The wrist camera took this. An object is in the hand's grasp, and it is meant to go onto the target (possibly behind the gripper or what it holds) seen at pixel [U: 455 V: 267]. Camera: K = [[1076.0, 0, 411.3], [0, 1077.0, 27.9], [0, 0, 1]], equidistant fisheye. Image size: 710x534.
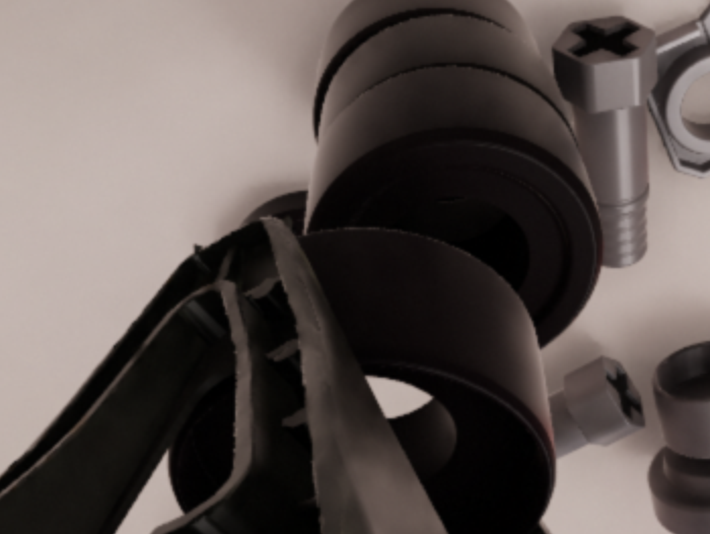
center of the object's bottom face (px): (364, 355)

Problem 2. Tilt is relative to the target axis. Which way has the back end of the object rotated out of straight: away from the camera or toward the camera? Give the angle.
Away from the camera, 5°
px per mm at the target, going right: 6.8
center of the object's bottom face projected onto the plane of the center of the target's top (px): (366, 267)
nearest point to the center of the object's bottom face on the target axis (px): (464, 355)
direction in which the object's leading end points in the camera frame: [-0.02, -0.45, 0.89]
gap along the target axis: 20.3 mm
